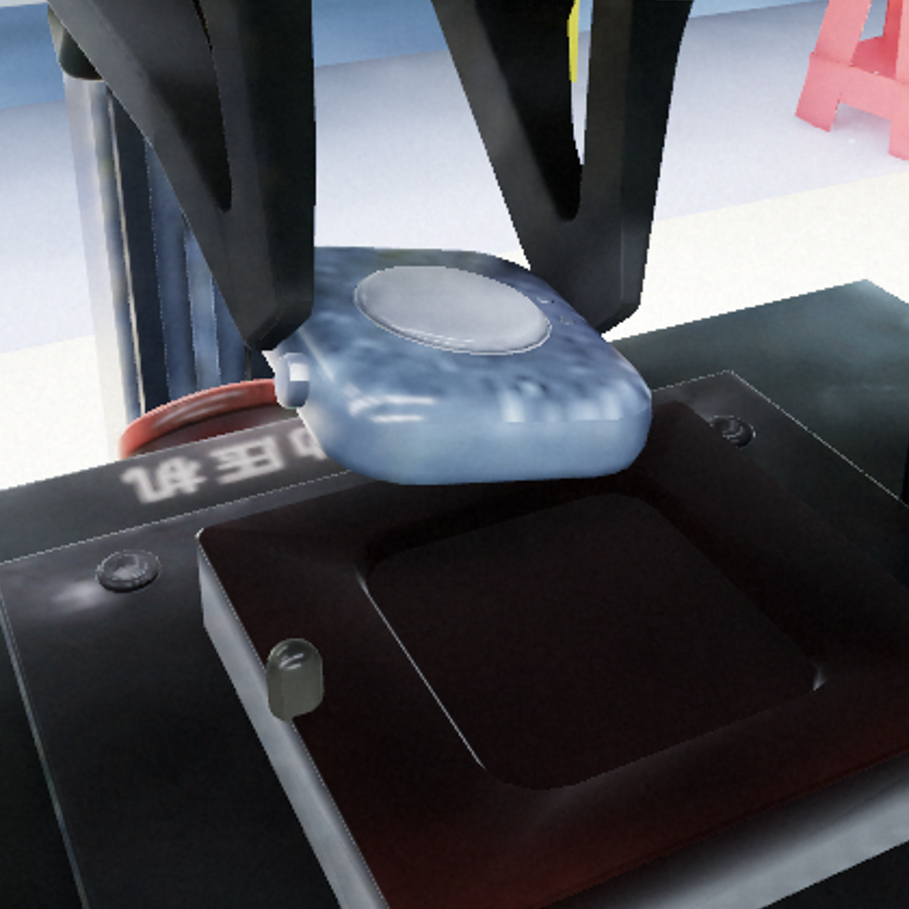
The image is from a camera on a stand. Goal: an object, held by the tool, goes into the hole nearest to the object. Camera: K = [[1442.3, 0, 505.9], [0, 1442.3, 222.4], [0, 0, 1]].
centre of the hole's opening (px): (582, 604)
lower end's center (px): (435, 389)
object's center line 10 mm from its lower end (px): (451, 311)
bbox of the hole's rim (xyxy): [333, 458, 863, 809]
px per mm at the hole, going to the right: 7.8
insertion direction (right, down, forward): [-0.01, 0.92, 0.40]
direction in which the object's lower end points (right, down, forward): [-0.20, 0.93, 0.32]
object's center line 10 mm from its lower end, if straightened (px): (434, 313)
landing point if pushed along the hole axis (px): (438, 611)

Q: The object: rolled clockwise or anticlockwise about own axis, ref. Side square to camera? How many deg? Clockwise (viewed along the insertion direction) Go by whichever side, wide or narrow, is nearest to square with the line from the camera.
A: 27° anticlockwise

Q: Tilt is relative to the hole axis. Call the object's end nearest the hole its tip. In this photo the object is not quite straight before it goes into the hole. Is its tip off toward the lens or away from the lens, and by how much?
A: Toward the lens, 5°

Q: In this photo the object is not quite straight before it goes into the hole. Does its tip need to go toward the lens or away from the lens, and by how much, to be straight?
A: Away from the lens, 5°

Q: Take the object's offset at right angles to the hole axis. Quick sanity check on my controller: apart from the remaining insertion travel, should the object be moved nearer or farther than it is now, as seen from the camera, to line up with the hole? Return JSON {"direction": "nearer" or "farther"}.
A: {"direction": "farther"}

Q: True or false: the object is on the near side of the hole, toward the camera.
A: True

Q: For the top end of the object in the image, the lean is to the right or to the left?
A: right

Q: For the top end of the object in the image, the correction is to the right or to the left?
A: left
